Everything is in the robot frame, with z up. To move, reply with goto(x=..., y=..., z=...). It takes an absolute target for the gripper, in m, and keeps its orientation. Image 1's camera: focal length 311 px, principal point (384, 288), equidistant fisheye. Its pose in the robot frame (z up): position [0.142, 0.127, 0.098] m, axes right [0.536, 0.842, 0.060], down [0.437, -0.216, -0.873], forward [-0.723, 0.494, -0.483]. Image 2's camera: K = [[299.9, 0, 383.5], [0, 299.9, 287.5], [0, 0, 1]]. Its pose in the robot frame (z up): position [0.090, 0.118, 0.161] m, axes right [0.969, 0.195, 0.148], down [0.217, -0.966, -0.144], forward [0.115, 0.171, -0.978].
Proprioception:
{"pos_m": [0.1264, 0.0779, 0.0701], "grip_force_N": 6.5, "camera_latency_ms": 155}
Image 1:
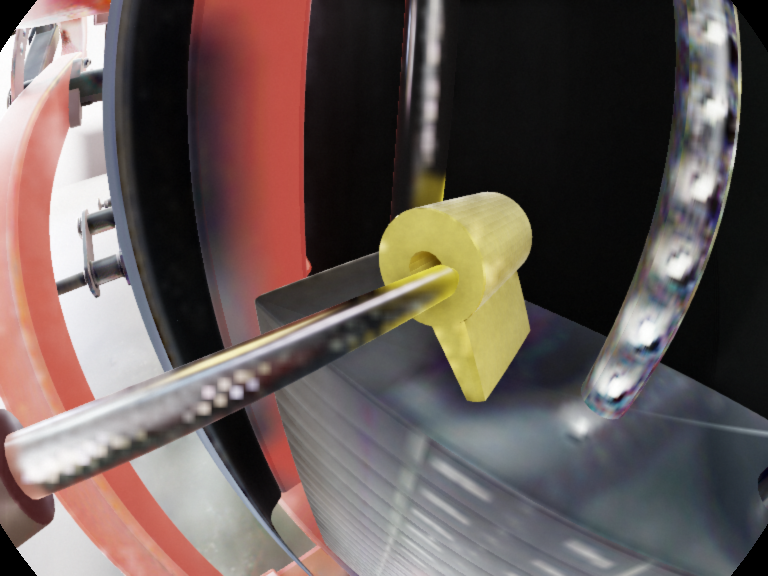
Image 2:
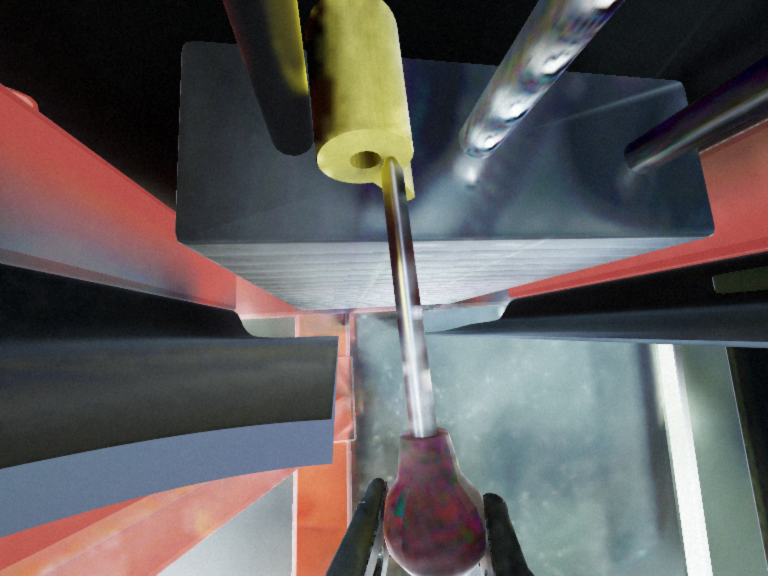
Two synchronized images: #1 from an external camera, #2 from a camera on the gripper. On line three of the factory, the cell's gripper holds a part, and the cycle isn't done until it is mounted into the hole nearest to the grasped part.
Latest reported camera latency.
155 ms
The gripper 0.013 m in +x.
goto(x=0.1394, y=0.0779, z=0.0701)
